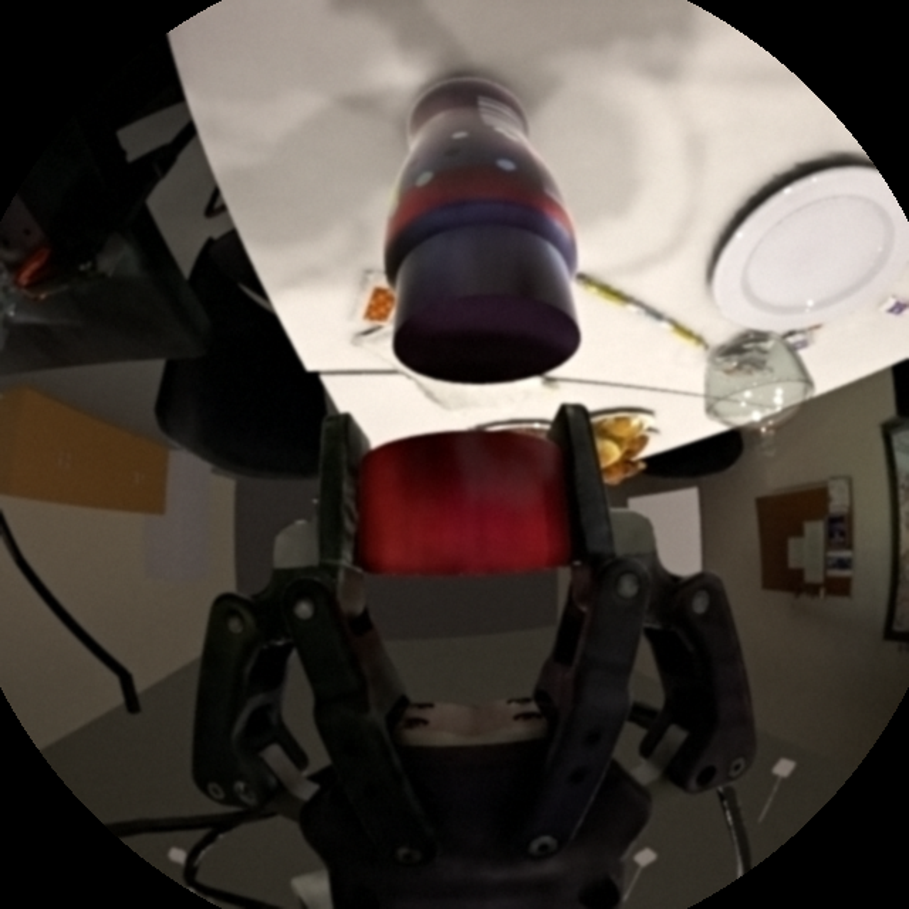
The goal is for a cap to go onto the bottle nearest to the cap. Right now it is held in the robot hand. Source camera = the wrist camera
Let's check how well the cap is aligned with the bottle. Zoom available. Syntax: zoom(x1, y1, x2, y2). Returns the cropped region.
zoom(280, 180, 710, 610)
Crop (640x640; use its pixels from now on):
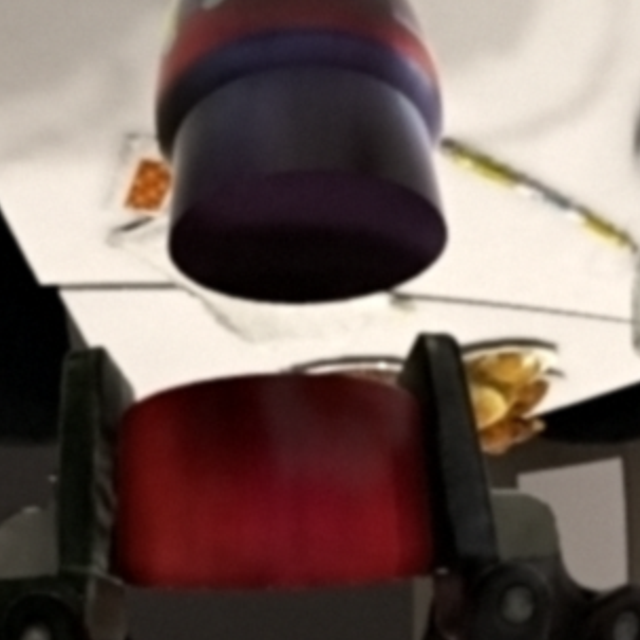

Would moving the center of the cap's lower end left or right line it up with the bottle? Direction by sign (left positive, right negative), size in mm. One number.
-7.7

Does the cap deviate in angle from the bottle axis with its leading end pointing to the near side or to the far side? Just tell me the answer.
far side

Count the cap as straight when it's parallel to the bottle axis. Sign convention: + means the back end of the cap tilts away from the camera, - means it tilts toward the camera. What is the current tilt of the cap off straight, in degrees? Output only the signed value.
-6

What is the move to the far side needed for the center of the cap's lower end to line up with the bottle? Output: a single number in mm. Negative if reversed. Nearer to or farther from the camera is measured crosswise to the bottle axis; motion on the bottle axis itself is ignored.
-19.6

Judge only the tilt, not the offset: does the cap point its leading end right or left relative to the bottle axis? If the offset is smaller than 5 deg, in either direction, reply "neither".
neither
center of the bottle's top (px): (309, 254)
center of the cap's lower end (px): (268, 424)
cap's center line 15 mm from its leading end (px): (271, 510)
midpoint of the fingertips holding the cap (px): (264, 350)
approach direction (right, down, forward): [-0.03, -0.98, 0.19]

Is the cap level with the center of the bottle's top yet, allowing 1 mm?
no
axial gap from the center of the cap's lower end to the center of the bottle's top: 22.0 mm
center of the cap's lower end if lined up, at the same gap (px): (318, 399)
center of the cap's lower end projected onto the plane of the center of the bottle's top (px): (264, 305)
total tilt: 6 deg
